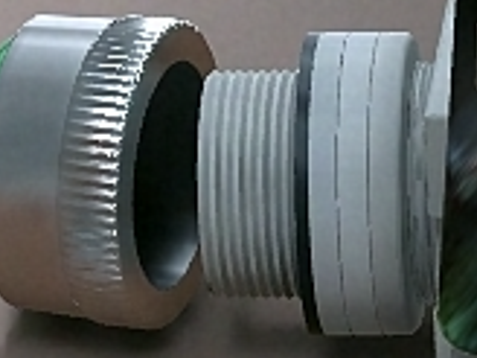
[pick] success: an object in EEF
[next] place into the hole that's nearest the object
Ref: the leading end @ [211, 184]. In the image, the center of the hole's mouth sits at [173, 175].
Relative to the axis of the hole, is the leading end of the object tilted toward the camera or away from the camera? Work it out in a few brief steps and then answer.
If it were straight, the object would be seen about 71° from end-on
It's seen about 83° from end-on
Its tail end leans 83 - 71 = 12° away from the camera, so its leading end points toward the camera
Answer: toward

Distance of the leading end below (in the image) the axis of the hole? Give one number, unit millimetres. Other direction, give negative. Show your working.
Leading end at [211, 184], hole at [173, 175]
Gap along the axis ≈ 4.4 mm
Pushed straight in, it lands at [166, 180]
Its miss has a component of 5.4 px down in the image
Scale that way ≈ 10.88 px/mm
Offset = 5.4 / 10.88 = 0.5 mm
Answer: 0.5

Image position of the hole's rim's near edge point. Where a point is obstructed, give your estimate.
[133, 171]

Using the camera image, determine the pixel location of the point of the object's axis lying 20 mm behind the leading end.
[430, 183]

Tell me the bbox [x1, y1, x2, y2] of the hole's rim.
[132, 60, 212, 290]

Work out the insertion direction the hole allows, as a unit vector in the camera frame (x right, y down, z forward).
[-0.90, -0.07, 0.42]

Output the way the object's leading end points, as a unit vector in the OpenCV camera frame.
[-0.98, 0.02, 0.22]

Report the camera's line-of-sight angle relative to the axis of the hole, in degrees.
70 degrees
